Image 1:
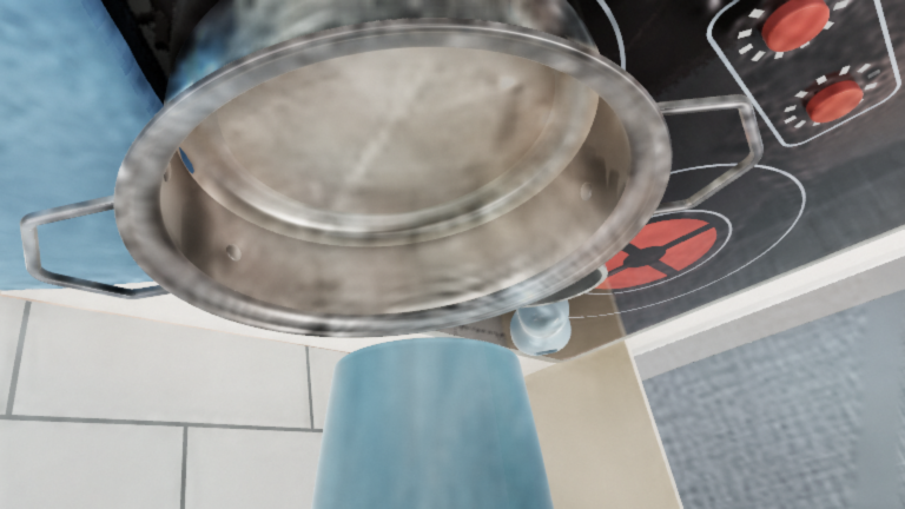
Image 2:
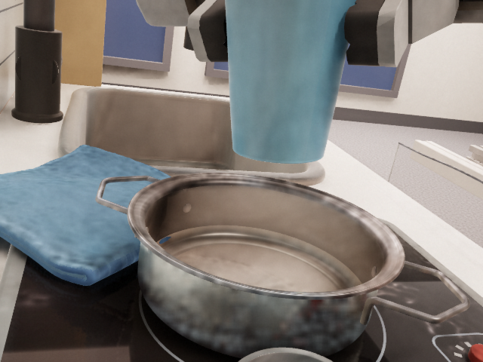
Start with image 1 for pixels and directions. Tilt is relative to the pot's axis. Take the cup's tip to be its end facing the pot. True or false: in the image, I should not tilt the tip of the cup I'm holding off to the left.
False

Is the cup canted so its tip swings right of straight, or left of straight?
Right

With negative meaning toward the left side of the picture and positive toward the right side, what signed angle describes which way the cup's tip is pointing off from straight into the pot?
+6°

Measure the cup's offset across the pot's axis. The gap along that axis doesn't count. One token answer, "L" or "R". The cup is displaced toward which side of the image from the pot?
R

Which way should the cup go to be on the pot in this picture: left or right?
left

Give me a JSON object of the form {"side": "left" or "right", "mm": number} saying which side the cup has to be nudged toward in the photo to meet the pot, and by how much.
{"side": "left", "mm": 0.9}

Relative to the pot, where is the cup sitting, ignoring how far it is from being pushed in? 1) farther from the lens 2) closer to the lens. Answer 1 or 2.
1
